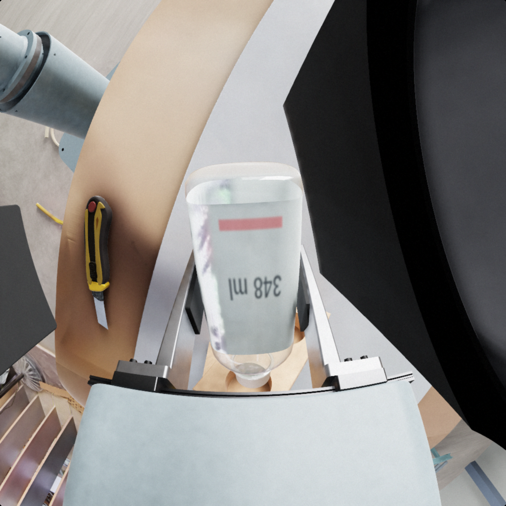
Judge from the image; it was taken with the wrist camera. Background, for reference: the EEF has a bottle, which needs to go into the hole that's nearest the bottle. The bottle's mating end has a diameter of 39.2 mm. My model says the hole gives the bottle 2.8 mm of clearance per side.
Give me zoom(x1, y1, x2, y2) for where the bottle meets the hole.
zoom(150, 260, 360, 470)
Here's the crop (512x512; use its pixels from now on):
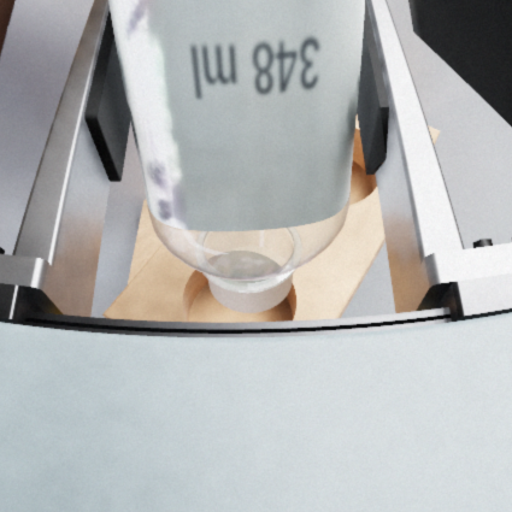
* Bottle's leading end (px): (250, 278)
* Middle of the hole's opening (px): (239, 300)
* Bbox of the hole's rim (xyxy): [182, 250, 296, 354]
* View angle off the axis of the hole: 18 deg
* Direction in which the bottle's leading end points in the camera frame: [0.03, 0.88, 0.47]
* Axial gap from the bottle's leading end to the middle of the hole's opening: 5.7 mm
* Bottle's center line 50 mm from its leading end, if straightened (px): (249, 227)
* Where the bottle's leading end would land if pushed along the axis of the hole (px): (250, 282)
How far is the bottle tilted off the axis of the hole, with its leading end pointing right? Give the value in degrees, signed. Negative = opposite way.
+1
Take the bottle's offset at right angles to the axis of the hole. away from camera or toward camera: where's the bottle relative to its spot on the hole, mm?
away from camera, 7.6 mm
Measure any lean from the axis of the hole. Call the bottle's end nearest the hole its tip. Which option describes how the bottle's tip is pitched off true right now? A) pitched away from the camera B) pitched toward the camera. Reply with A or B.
B
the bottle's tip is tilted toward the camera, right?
yes
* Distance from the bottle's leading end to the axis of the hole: 9.0 mm
